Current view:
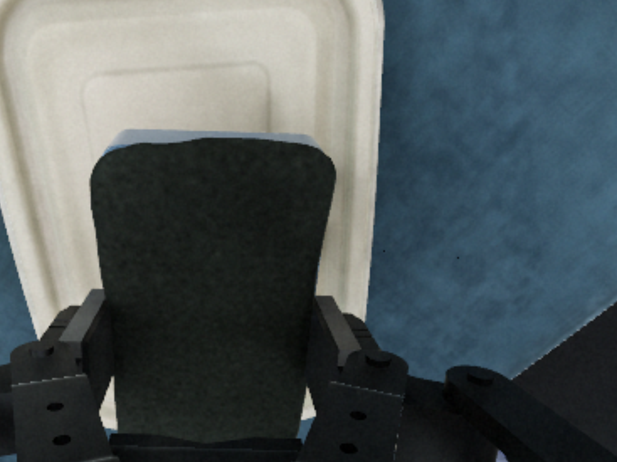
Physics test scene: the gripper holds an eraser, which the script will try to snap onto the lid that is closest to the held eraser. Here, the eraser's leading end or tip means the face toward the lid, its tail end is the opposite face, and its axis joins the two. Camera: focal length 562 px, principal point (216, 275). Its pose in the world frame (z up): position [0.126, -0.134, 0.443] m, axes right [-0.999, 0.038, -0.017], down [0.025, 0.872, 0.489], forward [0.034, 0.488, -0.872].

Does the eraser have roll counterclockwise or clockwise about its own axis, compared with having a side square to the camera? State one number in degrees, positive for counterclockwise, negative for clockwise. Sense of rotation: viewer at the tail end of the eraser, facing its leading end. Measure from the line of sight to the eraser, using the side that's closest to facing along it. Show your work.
Across its leading end, its midline runs from (122, 305) to (300, 310)
Square to the camera, that would run from (122, 305) to (300, 309)
So it's rolled about 0°
So: 0
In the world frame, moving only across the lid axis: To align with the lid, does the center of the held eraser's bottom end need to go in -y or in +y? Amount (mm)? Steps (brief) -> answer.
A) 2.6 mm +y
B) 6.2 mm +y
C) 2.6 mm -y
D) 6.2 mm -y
Move right ≈ -9.2 mm, along [-0.99, 0.13, 0.00]
Move away from the camera ≈ -5.1 mm, along [0.13, 0.99, 0.00]
y: -9.2 × 0.13 + -5.1 × 0.99 = -6.2 mm
So: D
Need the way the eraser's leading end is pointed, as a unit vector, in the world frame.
[0.01, -0.01, -1.00]
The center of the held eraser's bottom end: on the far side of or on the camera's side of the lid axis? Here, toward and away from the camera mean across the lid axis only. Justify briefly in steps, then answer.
Leading end at (211, 307), lid at (188, 244)
Gap along the axis ≈ 30.7 mm
Pushed straight on, it lands at (213, 260)
Its miss has a component of 13.3 px away from the camera
Scale that way ≈ 2.58 px/mm
Offset = 13.3 / 2.58 = 5.2 mm
So: Far side
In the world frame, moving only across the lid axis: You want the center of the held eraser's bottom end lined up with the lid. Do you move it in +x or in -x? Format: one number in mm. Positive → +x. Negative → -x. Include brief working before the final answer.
Move right ≈ -9.2 mm, along [-0.99, 0.13, 0.00]
Move away from the camera ≈ -5.1 mm, along [0.13, 0.99, 0.00]
x: -9.2 × -0.99 + -5.1 × 0.13 = 8.4 mm
So: 8.4
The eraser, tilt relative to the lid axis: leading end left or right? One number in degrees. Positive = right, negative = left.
-1
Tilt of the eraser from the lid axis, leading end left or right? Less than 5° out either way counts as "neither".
neither
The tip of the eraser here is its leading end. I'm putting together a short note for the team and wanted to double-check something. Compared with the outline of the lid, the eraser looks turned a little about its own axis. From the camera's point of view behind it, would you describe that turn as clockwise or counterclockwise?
Clockwise
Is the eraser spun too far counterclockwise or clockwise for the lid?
Clockwise
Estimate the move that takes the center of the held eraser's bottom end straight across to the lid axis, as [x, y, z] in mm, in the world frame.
[8.4, -6.3, 0.0]
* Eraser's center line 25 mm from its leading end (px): (210, 360)
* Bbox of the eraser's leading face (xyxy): [110, 126, 322, 438]
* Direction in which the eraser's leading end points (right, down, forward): [0.00, -0.50, 0.87]
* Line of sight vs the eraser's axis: 33°
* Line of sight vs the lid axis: 26°
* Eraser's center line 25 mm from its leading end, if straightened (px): (208, 359)
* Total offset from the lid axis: 10.6 mm
